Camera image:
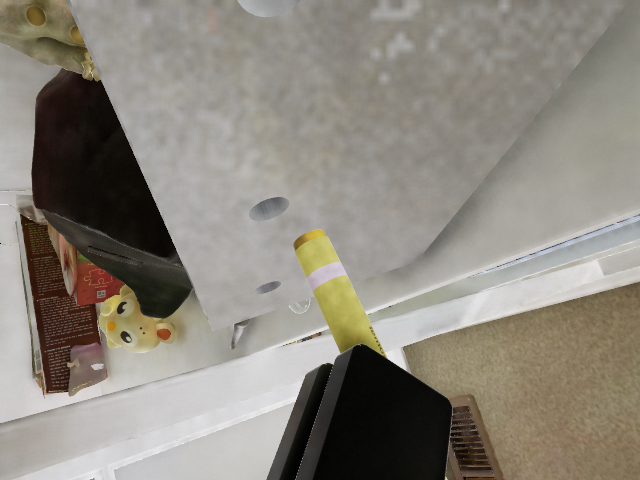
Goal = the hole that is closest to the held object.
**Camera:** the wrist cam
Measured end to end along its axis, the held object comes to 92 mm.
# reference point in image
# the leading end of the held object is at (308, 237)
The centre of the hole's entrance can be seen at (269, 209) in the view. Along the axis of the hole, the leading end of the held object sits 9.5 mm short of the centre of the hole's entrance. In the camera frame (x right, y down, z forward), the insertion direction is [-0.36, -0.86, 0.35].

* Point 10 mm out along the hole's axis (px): (284, 249)
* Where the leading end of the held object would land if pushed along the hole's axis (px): (292, 200)
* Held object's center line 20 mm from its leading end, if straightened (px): (344, 325)
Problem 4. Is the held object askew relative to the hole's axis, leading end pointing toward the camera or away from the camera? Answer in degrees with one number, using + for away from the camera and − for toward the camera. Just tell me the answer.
-1.7
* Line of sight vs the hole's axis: 63.4 deg
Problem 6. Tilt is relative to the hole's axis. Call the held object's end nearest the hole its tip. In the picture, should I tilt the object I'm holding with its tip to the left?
No
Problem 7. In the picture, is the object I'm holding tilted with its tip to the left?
Yes
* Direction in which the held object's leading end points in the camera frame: [-0.41, -0.85, 0.32]
